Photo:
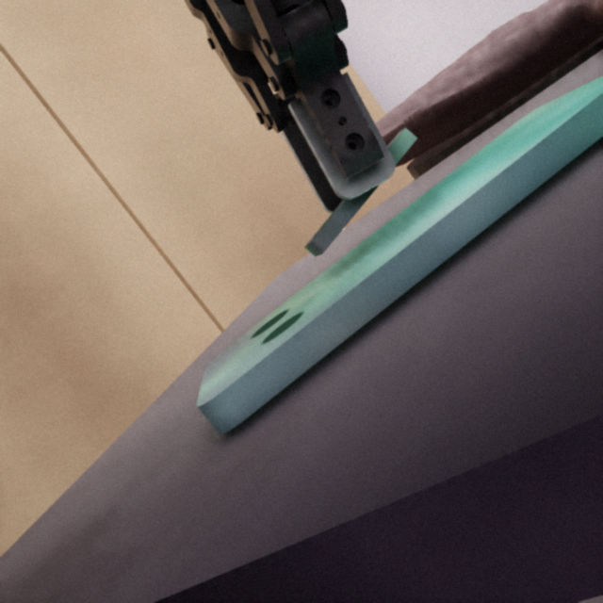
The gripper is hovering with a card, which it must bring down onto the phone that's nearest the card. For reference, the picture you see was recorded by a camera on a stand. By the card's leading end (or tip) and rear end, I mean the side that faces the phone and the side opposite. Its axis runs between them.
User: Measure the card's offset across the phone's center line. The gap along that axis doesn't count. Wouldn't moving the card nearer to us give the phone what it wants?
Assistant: Yes
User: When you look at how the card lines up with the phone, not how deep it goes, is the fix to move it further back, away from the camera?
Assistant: No
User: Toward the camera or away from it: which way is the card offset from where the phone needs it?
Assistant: Away
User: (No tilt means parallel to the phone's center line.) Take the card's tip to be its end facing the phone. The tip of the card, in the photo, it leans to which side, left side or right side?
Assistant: right
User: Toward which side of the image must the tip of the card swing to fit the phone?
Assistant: Left
